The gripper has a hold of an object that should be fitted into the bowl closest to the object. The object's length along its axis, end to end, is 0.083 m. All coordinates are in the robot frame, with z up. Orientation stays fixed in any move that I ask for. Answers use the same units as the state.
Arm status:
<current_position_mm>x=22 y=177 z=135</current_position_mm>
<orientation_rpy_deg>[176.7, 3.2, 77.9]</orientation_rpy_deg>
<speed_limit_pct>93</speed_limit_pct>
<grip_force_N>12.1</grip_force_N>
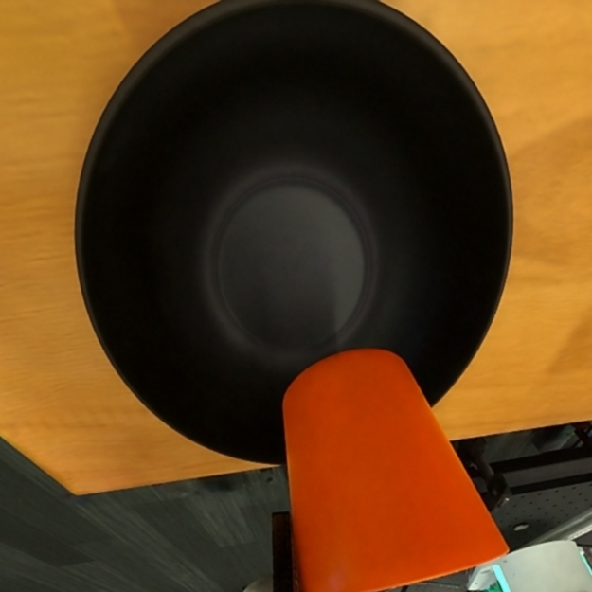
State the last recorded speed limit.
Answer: 93%

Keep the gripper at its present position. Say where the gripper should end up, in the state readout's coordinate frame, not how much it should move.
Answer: x=22 y=177 z=135
